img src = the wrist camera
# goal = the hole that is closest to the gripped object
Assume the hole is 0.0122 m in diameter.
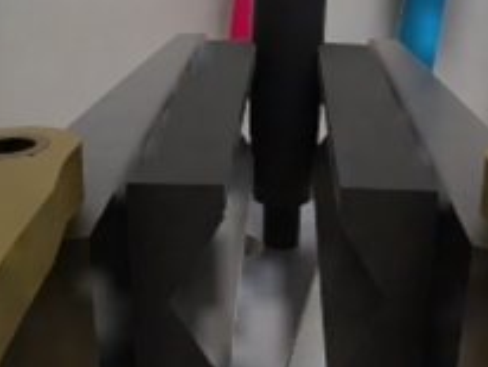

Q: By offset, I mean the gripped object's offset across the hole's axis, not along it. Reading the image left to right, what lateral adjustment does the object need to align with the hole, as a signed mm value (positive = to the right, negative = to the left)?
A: -9.0 mm
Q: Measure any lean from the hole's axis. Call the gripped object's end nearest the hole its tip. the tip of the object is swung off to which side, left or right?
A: right
